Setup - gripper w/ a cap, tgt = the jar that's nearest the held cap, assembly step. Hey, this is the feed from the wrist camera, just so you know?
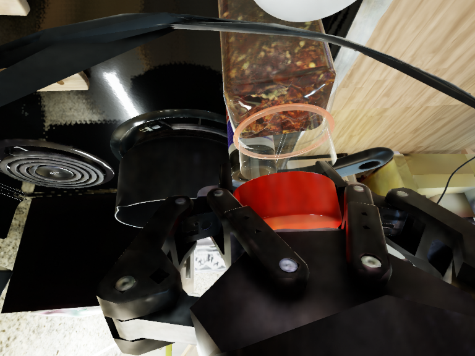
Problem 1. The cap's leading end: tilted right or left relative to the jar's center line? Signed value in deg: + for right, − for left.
0.2
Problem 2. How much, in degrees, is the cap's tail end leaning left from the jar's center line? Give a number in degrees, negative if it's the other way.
0.2
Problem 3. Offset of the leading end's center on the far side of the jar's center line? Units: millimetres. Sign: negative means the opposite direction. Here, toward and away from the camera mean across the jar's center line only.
10.1
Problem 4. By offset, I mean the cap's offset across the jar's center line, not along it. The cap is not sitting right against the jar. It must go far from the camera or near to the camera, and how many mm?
Near to the camera, by 10.1 mm.
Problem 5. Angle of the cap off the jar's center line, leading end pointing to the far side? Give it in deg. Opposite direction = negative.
4.8
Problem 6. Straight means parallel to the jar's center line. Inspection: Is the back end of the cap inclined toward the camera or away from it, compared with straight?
The back end is inclined 4.8° toward the camera.
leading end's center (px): (282, 194)
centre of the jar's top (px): (282, 138)
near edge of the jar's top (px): (279, 108)
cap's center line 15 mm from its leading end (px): (285, 220)
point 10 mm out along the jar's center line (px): (285, 154)
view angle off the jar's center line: 60.6°
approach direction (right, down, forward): [-0.07, -0.93, 0.37]
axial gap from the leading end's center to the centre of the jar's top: 29.6 mm
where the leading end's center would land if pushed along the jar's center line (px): (275, 147)
